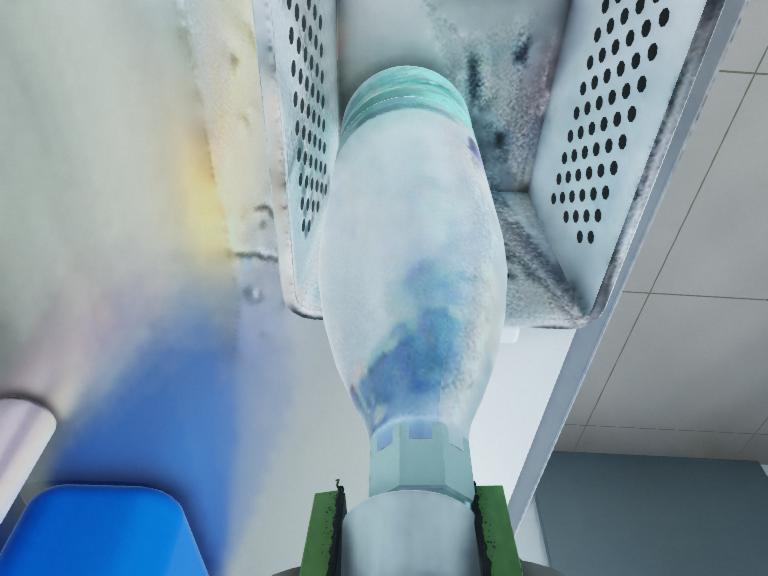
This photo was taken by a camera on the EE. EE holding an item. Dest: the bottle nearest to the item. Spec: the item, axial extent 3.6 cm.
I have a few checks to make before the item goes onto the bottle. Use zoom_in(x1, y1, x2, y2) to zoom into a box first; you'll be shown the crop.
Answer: zoom_in(340, 326, 590, 576)
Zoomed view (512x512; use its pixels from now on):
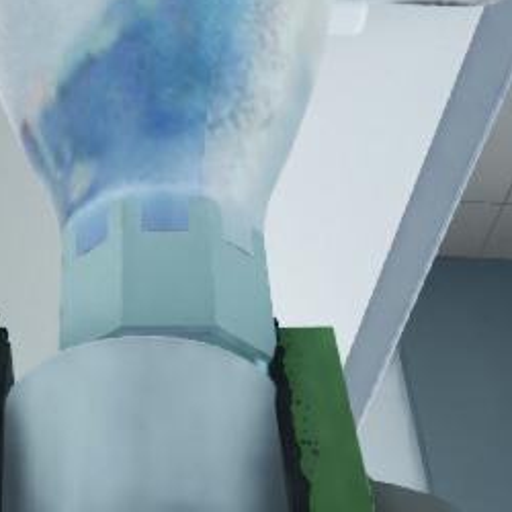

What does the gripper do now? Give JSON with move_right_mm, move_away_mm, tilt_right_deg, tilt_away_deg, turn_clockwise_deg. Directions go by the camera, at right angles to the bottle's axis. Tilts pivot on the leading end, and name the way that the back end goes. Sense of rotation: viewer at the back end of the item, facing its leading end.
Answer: {"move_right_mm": 3.2, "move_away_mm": 0.1, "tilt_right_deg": 0, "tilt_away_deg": 0, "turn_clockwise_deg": 0}

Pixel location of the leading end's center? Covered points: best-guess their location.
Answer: (142, 404)

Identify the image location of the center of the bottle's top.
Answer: (167, 384)

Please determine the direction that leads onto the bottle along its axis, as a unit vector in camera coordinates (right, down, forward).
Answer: [0.01, -0.63, 0.78]

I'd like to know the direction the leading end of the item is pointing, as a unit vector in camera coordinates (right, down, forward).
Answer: [0.01, -0.63, 0.77]

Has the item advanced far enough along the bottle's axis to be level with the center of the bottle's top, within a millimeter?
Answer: No

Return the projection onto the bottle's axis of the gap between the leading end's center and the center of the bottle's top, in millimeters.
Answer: 2.7

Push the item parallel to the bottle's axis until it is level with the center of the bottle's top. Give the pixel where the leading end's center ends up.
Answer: (142, 383)

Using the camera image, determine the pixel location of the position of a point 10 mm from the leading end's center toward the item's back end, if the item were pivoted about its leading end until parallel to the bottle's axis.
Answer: (144, 486)
